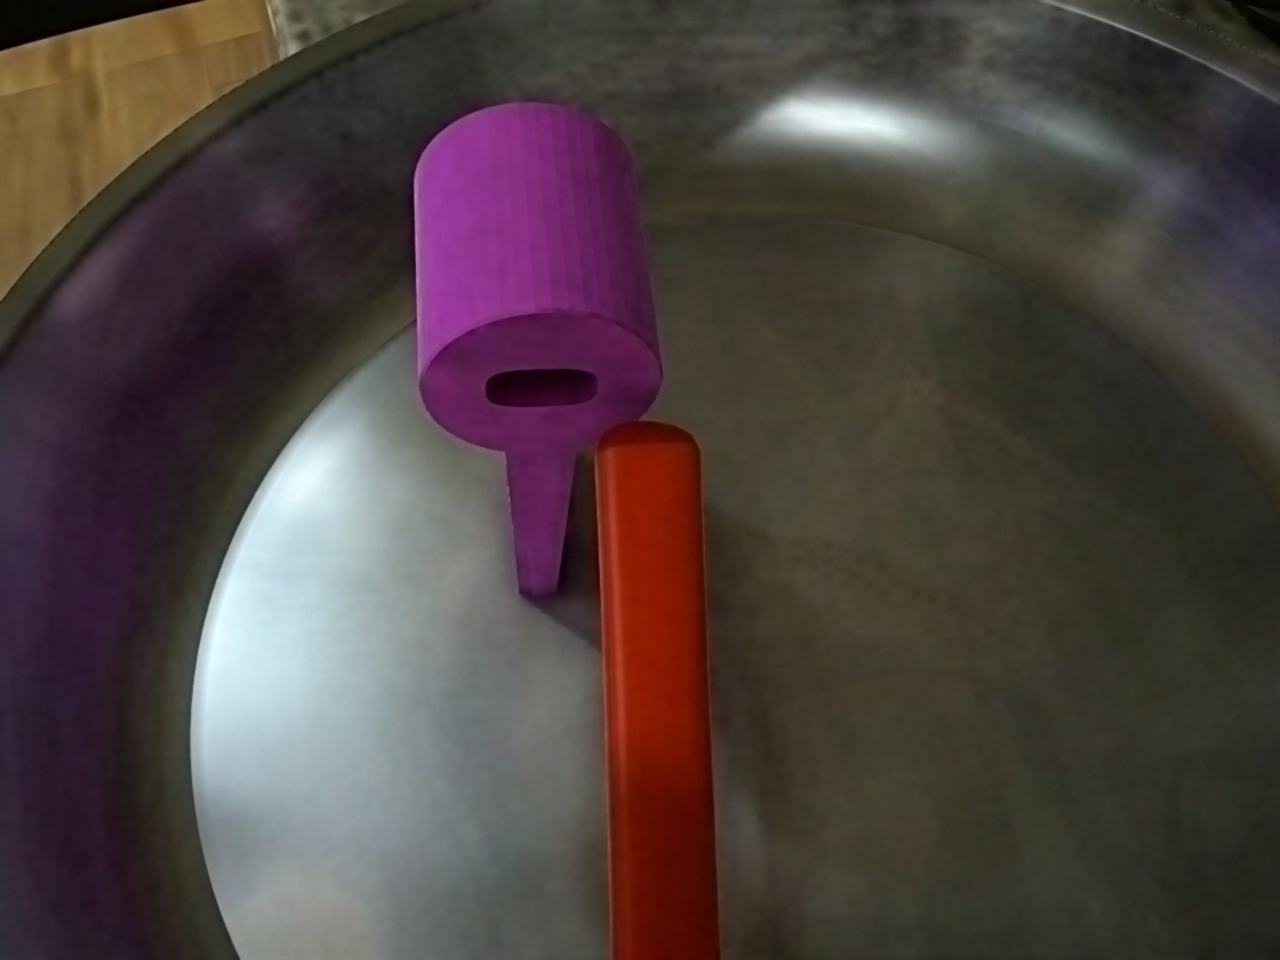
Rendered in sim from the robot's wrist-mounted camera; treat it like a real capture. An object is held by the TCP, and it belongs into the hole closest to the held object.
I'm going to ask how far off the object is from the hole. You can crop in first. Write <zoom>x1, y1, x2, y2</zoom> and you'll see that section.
<zoom>430, 280, 950, 800</zoom>
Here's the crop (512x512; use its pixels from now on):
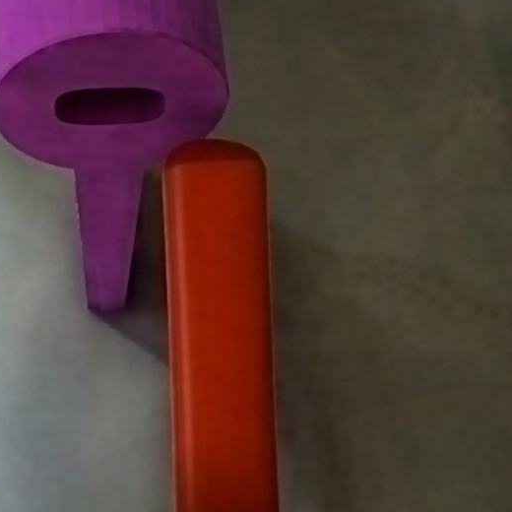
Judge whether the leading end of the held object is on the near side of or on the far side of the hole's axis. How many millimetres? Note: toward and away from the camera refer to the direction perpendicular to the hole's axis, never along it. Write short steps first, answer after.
Leading end at (213, 146), hole at (110, 106)
Gap along the axis ≈ 7.2 mm
Pushed straight in, it lands at (208, 110)
Its miss has a component of 13.4 px to the far side
Scale that way ≈ 3.53 px/mm
Offset = 13.4 / 3.53 = 3.8 mm
Final answer: 3.8 mm to the far side
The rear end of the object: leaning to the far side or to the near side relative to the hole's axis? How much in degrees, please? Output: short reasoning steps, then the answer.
Leading end at (213, 146)
50 mm back along its center line: (223, 425)
If it were straight, that would be at (249, 433)
The difference has a component of 9.5 px to the near side
At about 2.65 px/mm, that's 9.5 / 2.65 = 3.6 mm
Its rear end leans asin(3.6 / 50) = 4° that way, so its leading end points to the far side
Final answer: 4° to the near side
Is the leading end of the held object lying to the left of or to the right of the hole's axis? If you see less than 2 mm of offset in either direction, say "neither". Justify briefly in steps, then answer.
Leading end at (213, 146), hole at (110, 106)
Gap along the axis ≈ 7.2 mm
Pushed straight in, it lands at (208, 110)
Its miss has a component of 97.6 px right
Scale that way ≈ 6.09 px/mm
Offset = 97.6 / 6.09 = 16.0 mm
Final answer: right
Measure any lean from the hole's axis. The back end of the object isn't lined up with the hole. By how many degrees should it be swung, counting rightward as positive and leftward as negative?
+4°
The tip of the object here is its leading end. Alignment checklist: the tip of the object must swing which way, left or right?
left
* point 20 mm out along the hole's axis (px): (118, 211)
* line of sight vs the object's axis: 52°
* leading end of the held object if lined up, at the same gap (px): (113, 143)
